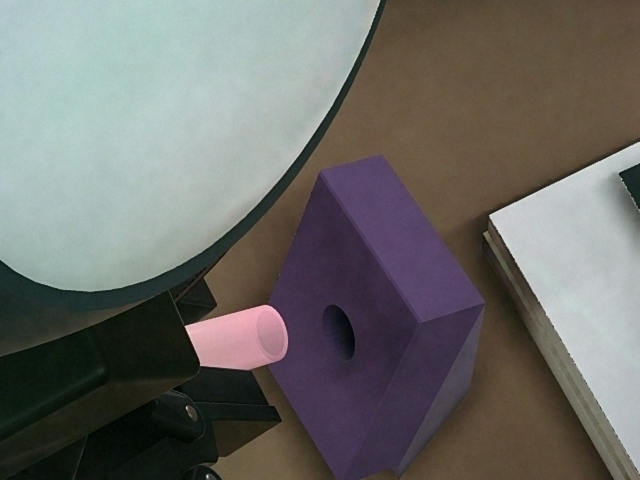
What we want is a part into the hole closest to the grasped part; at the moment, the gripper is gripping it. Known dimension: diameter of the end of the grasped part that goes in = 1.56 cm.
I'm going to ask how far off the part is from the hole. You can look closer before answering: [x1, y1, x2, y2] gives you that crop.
[120, 140, 400, 420]
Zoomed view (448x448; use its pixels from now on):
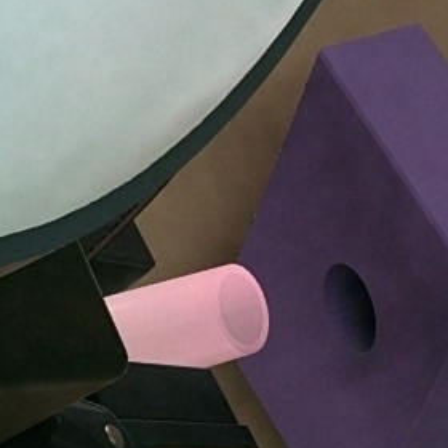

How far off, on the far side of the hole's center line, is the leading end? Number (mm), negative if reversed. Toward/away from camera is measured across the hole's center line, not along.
-8.2

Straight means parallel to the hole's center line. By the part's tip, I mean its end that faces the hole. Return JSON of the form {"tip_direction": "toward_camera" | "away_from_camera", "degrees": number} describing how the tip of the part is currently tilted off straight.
{"tip_direction": "away_from_camera", "degrees": 7}

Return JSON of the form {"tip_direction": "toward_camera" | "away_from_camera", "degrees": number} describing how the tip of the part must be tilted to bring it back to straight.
{"tip_direction": "toward_camera", "degrees": 7}

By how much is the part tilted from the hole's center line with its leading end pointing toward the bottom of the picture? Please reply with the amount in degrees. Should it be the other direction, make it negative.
1
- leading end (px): [240, 309]
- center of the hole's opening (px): [349, 308]
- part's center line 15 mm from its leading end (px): [167, 329]
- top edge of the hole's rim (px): [335, 263]
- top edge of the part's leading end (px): [227, 264]
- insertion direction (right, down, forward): [0.84, -0.23, 0.50]
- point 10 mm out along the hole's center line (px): [301, 323]
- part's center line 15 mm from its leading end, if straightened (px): [163, 332]
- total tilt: 7°
